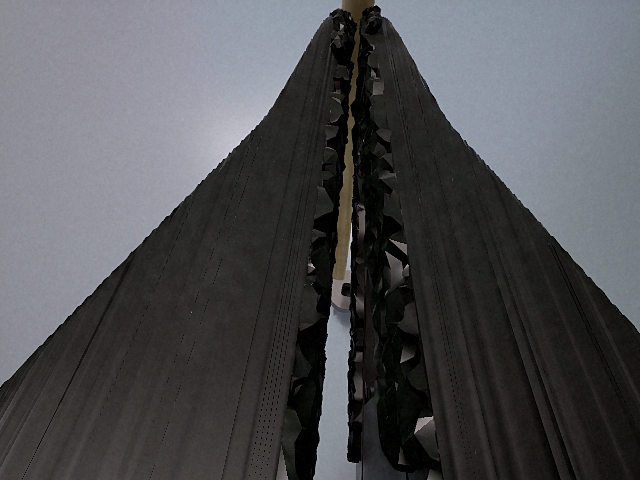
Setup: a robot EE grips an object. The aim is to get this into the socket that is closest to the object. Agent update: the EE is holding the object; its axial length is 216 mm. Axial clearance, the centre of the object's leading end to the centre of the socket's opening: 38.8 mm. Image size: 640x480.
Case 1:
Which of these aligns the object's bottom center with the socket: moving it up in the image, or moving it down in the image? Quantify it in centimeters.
0.46 cm down

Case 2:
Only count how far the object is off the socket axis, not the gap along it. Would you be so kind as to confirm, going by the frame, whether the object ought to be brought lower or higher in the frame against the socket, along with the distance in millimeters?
Lower, 4.6 mm

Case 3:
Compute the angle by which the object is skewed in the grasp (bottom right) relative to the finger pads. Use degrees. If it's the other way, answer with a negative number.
+1

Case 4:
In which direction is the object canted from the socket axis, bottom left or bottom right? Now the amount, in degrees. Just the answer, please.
0 deg

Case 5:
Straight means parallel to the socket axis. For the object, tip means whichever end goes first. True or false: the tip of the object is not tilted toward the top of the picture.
True

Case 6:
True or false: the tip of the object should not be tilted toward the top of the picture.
False

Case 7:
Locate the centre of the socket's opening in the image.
(348, 289)

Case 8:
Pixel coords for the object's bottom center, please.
(338, 273)

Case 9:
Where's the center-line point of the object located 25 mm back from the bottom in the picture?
(339, 260)

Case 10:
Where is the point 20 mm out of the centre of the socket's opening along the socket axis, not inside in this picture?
(349, 286)

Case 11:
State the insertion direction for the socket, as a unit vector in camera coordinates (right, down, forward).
[0.01, 0.20, 0.98]

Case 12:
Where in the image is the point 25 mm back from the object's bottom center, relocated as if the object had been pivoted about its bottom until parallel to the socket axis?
(339, 267)

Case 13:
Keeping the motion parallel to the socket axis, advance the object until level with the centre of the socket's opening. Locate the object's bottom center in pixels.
(336, 282)
